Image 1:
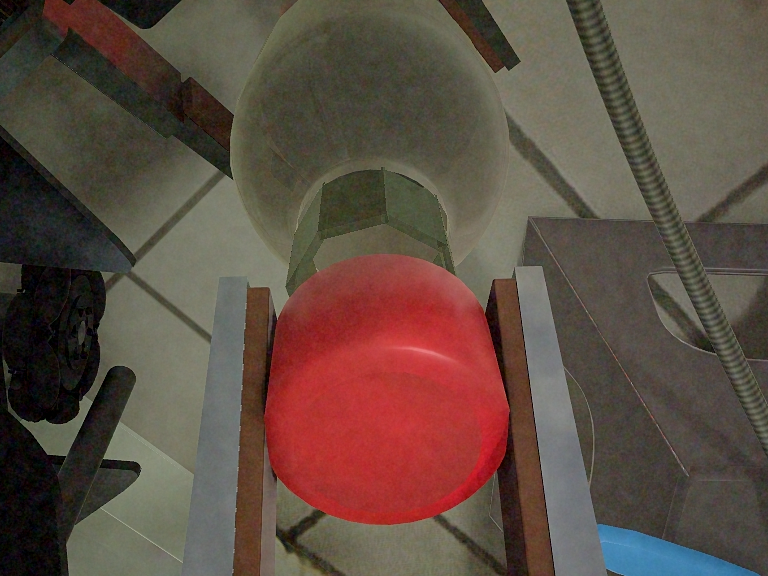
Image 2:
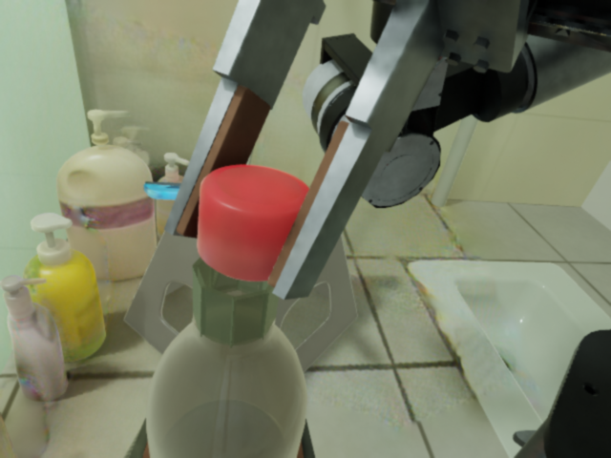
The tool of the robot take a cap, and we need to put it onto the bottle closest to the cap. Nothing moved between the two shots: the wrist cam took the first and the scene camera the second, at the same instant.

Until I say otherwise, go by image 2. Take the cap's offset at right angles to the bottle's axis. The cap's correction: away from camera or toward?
Toward the camera.

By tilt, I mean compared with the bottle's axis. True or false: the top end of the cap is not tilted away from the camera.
False

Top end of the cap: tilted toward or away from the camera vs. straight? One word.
away

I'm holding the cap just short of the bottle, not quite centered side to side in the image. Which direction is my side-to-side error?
Rightward.

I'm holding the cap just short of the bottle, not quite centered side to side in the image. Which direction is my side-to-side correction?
Leftward.

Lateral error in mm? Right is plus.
3.2 mm
